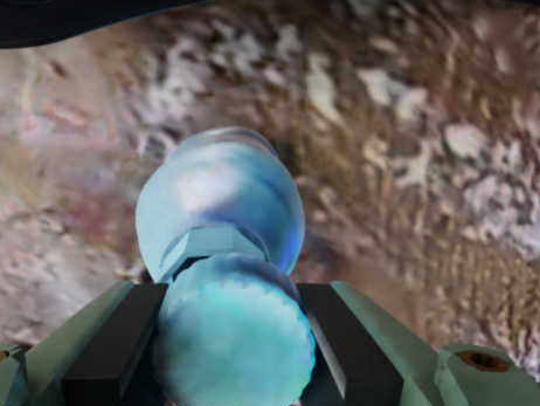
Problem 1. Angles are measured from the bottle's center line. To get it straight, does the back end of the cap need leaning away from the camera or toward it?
Away from the camera
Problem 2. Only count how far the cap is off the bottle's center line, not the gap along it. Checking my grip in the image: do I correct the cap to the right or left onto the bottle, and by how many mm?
Left, 4 mm
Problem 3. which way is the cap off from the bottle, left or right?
right
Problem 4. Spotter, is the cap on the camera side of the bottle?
No
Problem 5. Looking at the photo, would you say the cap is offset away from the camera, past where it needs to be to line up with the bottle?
Yes
